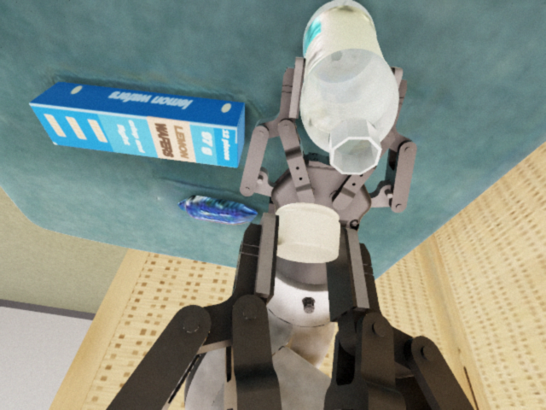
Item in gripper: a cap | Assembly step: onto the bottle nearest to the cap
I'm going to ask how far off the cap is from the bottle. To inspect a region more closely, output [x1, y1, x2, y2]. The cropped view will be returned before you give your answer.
[220, 90, 440, 310]
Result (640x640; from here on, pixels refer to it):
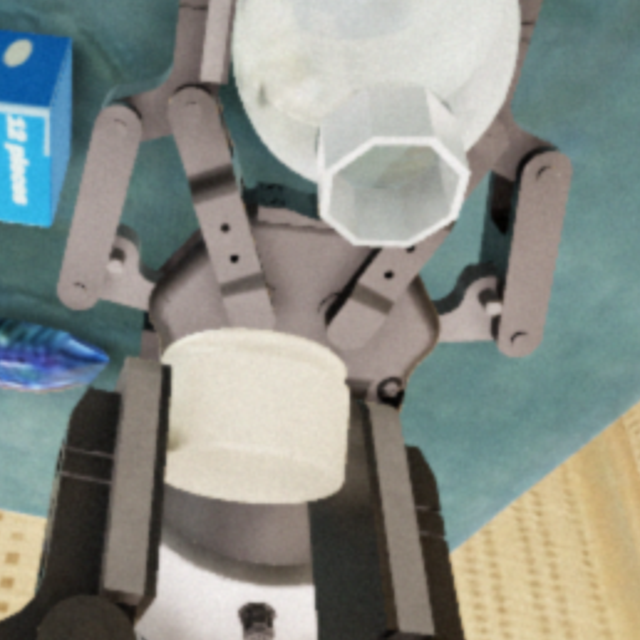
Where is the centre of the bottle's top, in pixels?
(392, 195)
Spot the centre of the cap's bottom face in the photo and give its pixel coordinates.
(252, 368)
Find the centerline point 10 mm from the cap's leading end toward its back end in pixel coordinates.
(248, 425)
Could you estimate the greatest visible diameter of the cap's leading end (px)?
185 px
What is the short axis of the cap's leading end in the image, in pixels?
73 px
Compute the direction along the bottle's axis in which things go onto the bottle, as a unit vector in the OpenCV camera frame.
[0.09, -0.76, 0.65]
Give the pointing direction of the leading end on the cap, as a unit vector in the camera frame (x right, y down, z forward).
[0.12, -0.90, 0.42]
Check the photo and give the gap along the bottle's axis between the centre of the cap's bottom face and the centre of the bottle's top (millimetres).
29.2 mm
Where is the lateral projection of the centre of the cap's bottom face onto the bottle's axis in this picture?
(411, 320)
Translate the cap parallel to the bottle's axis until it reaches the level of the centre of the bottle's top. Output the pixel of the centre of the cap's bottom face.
(254, 246)
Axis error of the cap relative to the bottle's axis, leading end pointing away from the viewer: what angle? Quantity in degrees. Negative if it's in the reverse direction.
-15
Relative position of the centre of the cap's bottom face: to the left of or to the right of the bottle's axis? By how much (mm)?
Left, 24.8 mm
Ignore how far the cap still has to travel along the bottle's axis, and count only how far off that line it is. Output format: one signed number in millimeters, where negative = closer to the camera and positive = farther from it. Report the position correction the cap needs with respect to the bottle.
-9.2
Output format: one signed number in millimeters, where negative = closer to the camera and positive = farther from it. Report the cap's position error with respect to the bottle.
9.2
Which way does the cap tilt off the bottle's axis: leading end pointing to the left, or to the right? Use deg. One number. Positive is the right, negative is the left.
5
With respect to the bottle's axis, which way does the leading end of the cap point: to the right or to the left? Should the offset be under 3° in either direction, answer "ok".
Right
